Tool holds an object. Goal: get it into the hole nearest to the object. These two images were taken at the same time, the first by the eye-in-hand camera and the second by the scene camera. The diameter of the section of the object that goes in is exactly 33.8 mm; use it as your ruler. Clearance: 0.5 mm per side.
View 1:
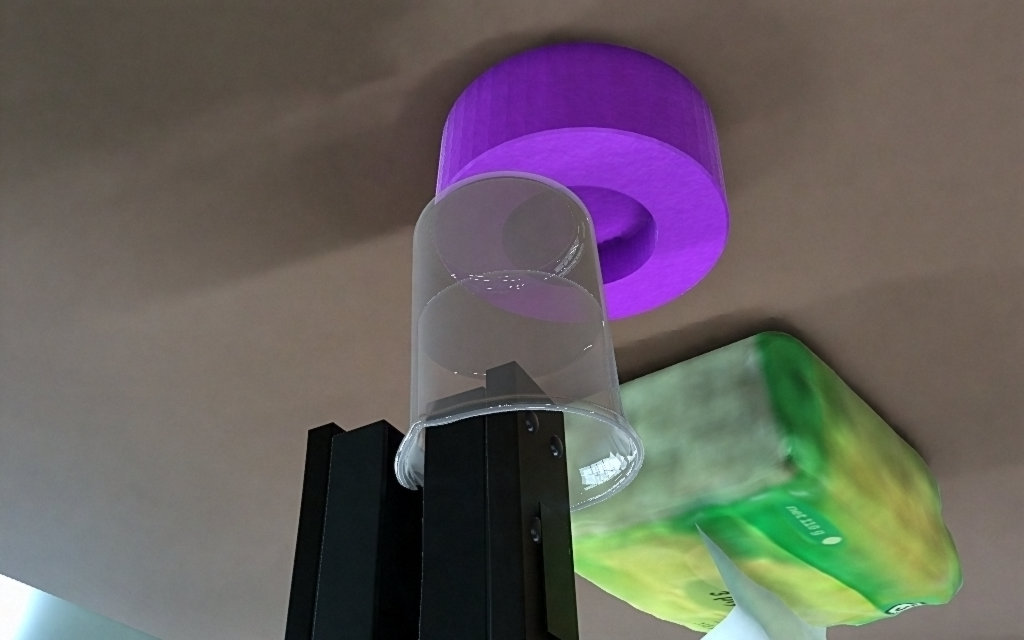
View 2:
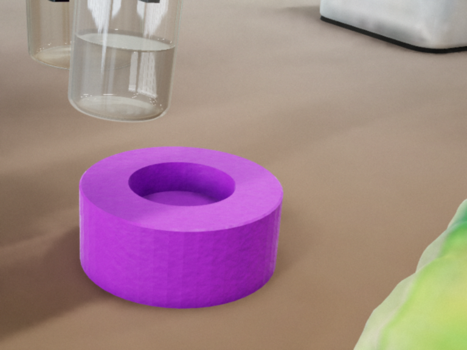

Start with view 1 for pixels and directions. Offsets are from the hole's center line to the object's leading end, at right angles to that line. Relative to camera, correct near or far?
Far
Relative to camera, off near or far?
Near
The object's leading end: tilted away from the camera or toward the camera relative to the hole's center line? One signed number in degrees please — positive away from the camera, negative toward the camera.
2
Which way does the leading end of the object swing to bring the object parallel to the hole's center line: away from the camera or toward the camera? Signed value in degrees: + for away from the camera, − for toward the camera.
-2
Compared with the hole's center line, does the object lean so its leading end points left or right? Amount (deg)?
left, 5°
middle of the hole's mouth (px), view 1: (579, 240)
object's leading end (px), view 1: (503, 228)
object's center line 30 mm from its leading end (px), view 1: (512, 359)
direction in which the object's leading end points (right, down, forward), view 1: [-0.06, -0.80, 0.60]
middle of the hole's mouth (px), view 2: (182, 182)
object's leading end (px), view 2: (118, 110)
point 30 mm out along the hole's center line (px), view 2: (186, 93)
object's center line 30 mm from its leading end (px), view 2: (127, 20)
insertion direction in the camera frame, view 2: [-0.07, 0.92, 0.39]
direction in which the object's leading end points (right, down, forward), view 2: [-0.14, 0.93, 0.34]
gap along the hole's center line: 17.5 mm
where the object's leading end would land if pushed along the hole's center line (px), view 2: (118, 158)
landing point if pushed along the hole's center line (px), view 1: (506, 162)
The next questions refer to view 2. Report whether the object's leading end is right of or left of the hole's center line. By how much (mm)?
left, 21.4 mm
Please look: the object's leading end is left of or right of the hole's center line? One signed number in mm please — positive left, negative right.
21.4
